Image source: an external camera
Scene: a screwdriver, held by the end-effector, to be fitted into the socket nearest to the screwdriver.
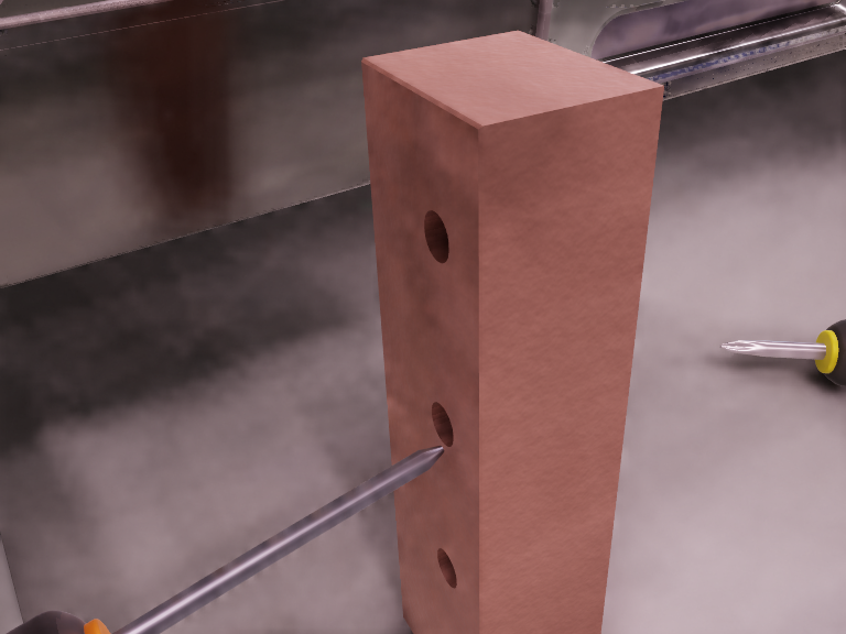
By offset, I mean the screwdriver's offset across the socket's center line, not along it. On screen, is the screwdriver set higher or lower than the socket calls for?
lower
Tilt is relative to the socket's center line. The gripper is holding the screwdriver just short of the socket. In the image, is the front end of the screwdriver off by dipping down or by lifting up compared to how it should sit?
up
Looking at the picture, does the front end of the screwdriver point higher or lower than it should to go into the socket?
higher
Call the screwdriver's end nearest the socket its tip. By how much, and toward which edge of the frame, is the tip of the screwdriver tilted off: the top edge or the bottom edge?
10° toward the top edge
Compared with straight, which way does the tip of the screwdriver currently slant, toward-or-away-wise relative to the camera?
Toward the camera
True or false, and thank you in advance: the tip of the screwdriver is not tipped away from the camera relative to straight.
True
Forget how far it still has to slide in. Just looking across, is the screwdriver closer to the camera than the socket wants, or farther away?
closer
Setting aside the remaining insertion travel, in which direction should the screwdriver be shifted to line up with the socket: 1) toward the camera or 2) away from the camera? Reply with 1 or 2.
2
